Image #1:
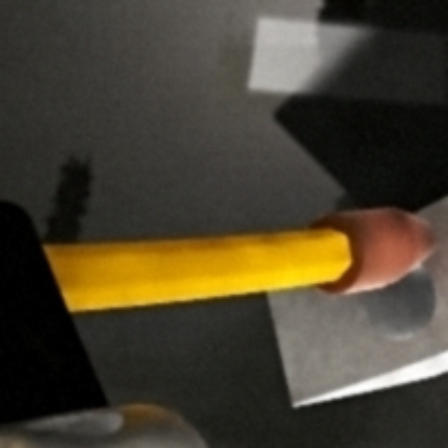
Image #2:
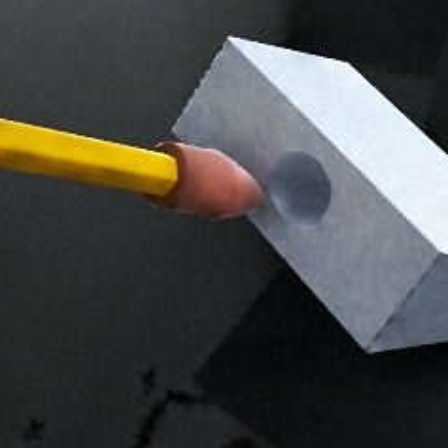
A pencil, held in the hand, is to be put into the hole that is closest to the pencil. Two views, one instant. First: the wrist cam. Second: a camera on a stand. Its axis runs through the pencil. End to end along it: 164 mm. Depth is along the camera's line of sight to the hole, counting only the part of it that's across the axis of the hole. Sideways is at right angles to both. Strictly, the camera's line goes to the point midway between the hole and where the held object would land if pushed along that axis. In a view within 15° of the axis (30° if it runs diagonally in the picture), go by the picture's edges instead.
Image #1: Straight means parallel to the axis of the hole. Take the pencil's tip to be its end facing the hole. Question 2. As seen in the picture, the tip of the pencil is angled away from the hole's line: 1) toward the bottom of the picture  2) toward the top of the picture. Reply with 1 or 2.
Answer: 2
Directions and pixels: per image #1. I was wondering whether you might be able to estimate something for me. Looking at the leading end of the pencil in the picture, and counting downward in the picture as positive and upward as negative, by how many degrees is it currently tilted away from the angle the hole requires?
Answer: -2°
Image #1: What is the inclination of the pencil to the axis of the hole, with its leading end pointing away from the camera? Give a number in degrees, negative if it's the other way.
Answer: 5
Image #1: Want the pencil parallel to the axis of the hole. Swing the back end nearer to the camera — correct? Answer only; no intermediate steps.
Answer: No
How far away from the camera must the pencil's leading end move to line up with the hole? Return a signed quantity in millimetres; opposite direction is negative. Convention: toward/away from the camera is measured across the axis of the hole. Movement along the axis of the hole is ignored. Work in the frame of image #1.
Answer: 5.7
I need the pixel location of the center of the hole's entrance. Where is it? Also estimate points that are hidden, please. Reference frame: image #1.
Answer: (399, 300)
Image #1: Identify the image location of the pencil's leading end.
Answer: (417, 242)
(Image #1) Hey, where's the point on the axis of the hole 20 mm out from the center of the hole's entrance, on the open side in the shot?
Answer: (313, 312)
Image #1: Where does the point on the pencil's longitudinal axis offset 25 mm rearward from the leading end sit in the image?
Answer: (319, 255)
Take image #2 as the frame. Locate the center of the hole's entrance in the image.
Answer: (299, 188)
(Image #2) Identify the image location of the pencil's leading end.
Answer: (249, 191)
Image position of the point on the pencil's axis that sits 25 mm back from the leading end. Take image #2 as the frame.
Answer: (151, 172)
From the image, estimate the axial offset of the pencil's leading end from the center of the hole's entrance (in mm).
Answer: 1.5
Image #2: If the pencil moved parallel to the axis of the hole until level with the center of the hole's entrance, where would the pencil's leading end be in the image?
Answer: (254, 191)
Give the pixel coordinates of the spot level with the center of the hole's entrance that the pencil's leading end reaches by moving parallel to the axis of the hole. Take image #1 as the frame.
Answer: (422, 241)
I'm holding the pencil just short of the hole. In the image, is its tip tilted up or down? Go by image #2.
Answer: Down
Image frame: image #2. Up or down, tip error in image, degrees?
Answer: Down 5°
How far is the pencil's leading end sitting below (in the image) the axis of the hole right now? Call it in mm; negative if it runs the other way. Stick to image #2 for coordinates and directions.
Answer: 1.1
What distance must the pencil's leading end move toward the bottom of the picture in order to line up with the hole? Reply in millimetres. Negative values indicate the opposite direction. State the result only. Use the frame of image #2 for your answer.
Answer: -1.1
